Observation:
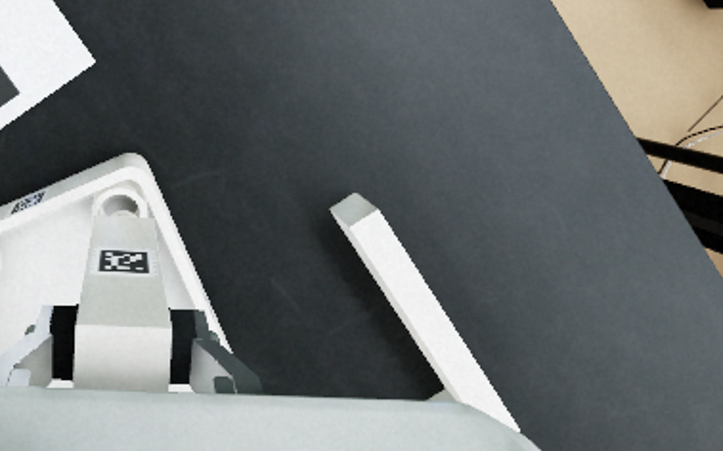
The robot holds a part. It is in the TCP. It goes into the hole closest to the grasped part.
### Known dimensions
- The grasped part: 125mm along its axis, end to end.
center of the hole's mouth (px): [119, 214]
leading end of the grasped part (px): [122, 227]
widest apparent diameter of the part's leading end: 36 px
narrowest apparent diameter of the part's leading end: 35 px

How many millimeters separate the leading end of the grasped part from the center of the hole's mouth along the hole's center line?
Can't tell exactly at this size: about 0 to 17 mm. A closer look would settle it.
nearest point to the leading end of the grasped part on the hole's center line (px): [119, 221]
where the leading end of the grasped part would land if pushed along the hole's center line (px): [122, 220]

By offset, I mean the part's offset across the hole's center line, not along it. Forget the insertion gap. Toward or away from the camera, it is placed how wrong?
Too far away from the camera

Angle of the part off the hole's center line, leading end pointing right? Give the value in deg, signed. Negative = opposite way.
0

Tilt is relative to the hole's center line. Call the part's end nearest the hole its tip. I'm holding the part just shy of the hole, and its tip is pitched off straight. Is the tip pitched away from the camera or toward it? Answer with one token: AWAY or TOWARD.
AWAY
